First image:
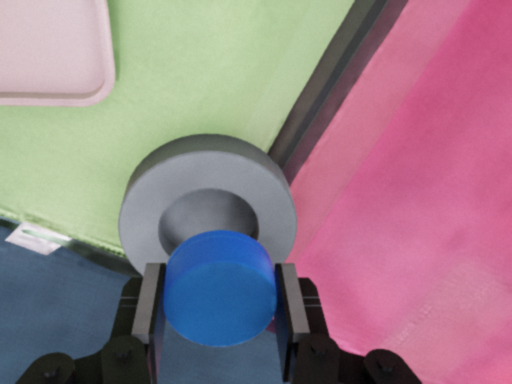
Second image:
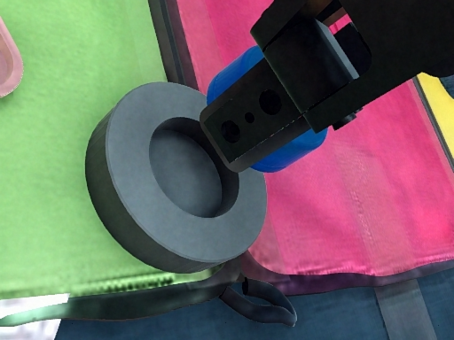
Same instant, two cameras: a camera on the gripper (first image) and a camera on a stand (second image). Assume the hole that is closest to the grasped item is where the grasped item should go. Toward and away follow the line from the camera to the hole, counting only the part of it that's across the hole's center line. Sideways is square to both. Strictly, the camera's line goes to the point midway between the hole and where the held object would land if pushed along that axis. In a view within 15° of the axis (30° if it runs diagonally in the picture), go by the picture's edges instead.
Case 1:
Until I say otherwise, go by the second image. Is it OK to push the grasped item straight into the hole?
No. Shift the grasped item 2.0 mm toward the bottom of the picture and 4.1 mm nearer to the camera. Then push it straight in.
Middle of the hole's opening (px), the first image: (209, 231)
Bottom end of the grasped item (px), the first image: (220, 272)
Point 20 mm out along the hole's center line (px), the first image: (209, 260)
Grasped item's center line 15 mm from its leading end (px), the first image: (220, 300)
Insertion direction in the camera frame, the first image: [-0.08, -0.51, 0.86]
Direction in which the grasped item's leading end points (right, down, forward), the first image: [-0.08, -0.50, 0.86]
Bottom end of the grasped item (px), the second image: (250, 121)
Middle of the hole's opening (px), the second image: (197, 165)
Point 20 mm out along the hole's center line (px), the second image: (229, 143)
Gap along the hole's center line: 30.3 mm
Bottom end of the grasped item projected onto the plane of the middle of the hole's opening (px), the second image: (200, 157)
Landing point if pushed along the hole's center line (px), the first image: (218, 227)
